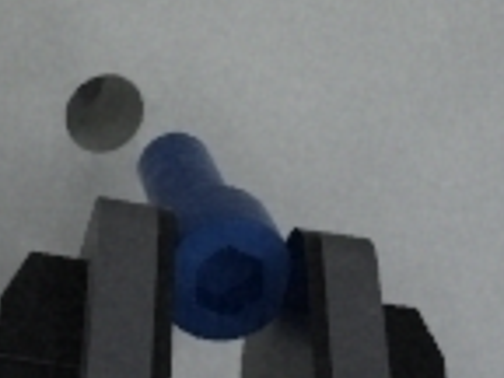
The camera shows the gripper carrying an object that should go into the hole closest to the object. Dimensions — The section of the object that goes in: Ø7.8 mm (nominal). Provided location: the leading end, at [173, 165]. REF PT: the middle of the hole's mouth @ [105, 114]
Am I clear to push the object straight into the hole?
No. Tilt the object's tail end 12 degrees right, pivoting on its leading end. Move the object 0.0029 m left and 0.0017 m up in the image. Then guide it straight in.
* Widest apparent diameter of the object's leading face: 75 px
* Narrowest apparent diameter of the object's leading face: 67 px
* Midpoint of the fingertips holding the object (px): [210, 338]
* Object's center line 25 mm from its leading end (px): [224, 273]
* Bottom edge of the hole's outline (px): [107, 151]
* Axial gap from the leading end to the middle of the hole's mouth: 0.0125 m
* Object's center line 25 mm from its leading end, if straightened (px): [280, 265]
